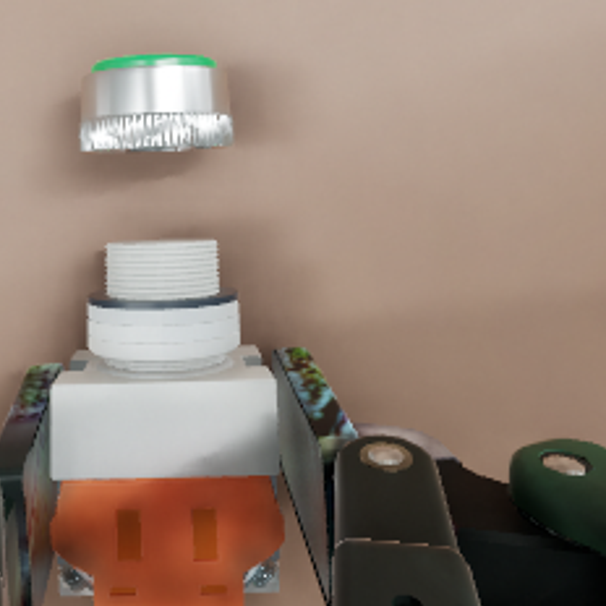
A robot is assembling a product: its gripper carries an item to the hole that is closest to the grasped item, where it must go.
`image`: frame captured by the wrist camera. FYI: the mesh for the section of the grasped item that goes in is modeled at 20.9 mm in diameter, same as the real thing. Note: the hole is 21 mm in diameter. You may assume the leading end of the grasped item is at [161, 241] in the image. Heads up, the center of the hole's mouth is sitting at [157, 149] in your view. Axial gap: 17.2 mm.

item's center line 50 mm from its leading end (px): [169, 535]
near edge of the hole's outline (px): [157, 148]
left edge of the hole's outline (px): [100, 152]
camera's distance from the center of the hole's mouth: 12.8 cm
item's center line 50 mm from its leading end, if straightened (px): [173, 525]
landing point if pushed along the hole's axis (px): [157, 150]
